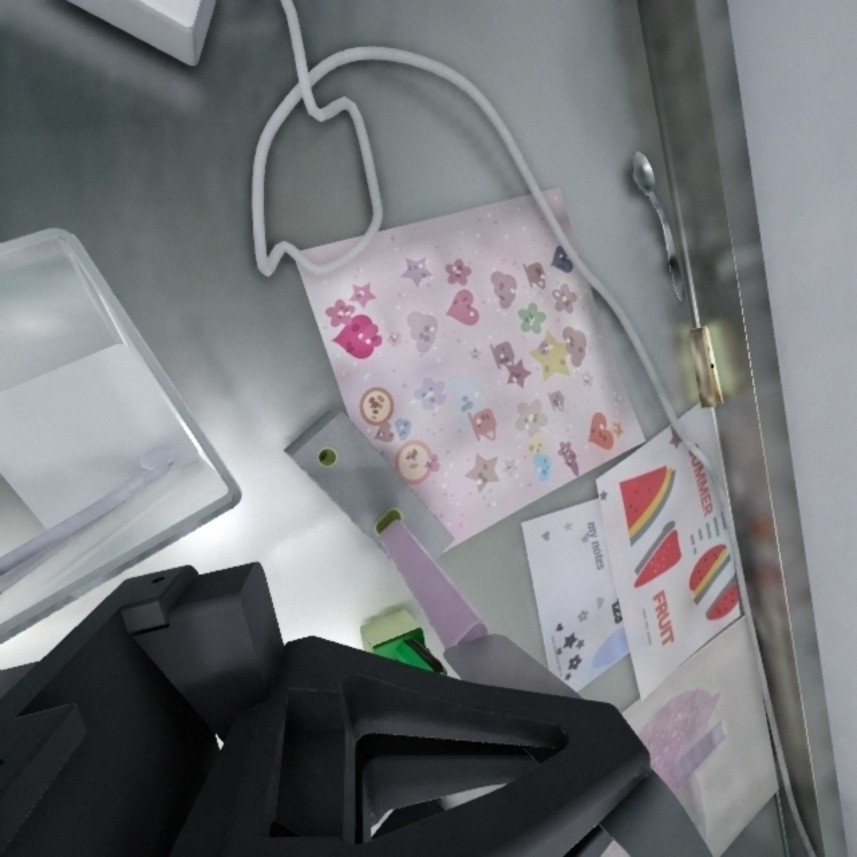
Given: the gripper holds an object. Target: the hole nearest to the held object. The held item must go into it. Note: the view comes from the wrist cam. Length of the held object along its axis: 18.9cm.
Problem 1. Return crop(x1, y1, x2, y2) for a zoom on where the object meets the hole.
crop(310, 460, 450, 600)
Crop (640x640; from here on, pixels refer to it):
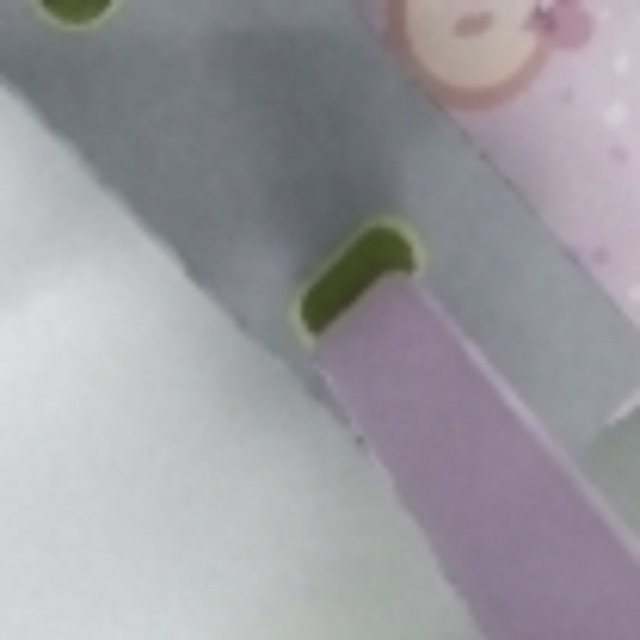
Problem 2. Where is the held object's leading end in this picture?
[367, 319]
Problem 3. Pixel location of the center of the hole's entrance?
[359, 286]
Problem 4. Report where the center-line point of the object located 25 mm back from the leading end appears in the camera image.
[421, 397]
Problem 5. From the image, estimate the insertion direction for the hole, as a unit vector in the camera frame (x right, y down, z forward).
[-0.42, -0.04, 0.91]
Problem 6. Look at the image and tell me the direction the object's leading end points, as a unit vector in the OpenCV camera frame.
[-0.31, -0.11, 0.94]
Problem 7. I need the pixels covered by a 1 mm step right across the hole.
8.0
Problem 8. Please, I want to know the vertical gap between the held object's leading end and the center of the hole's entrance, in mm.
5
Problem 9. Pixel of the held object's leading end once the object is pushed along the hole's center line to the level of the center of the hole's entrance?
[353, 309]
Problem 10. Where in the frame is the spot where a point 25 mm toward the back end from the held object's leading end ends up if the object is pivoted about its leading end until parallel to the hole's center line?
[448, 378]
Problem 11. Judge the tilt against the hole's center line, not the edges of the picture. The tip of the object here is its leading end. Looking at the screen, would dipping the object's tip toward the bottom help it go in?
Yes
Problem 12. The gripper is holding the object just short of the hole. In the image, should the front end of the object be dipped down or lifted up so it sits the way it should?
down
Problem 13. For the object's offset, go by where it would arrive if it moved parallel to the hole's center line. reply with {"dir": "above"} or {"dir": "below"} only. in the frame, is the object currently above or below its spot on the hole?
{"dir": "below"}
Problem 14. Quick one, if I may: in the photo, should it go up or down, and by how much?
Up, 3 mm
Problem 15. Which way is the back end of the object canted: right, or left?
It's canted left.
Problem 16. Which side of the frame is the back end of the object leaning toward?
Left
